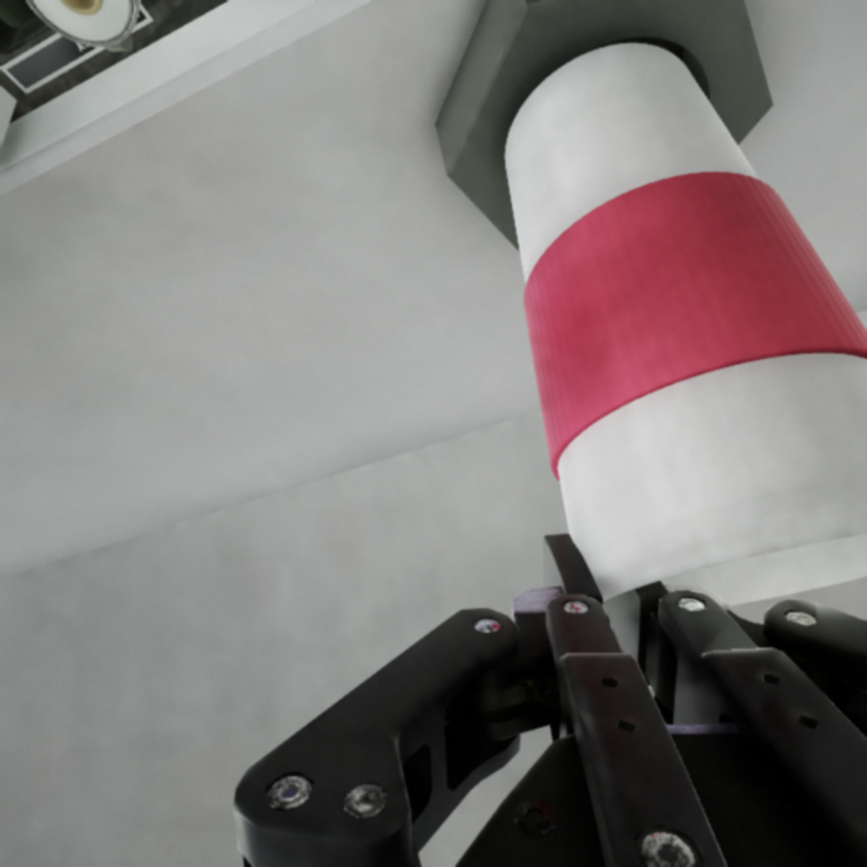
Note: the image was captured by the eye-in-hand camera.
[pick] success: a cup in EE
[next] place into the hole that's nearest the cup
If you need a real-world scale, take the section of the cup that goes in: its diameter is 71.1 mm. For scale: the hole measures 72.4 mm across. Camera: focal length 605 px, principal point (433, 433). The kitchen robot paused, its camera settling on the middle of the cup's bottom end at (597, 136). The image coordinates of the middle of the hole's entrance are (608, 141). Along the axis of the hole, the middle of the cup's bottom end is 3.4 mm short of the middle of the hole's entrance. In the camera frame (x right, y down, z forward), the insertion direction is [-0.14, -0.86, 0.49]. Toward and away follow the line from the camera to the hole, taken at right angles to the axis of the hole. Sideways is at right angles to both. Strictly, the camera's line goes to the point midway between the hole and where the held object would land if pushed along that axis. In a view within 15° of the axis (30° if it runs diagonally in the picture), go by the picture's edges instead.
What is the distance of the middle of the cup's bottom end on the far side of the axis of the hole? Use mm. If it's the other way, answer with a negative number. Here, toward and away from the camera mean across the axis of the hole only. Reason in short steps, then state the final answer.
Leading end at (597, 136), hole at (608, 141)
Gap along the axis ≈ 3.4 mm
Pushed straight in, it lands at (594, 131)
Its miss has a component of 16.2 px to the near side
Scale that way ≈ 2.18 px/mm
Offset = 16.2 / 2.18 = 7.4 mm
=> -7.4
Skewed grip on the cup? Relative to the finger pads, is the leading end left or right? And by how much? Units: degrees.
left, 7°
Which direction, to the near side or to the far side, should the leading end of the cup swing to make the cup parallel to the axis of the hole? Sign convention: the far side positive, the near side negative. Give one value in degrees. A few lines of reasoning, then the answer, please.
If it were straight, the cup would be seen about 40° from end-on
It's seen about 44° from end-on
Its tail end leans 44 - 40 = 4° to the far side, so its leading end points to the near side
=> 4
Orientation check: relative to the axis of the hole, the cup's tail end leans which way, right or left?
left
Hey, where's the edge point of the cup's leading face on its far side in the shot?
(623, 194)
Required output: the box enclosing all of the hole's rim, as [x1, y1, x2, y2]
[511, 37, 709, 220]
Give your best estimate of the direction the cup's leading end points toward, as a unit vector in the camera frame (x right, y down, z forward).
[-0.14, -0.89, 0.43]
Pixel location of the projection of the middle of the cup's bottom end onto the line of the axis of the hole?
(610, 147)
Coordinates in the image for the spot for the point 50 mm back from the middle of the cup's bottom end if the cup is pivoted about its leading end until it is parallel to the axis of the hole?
(639, 233)
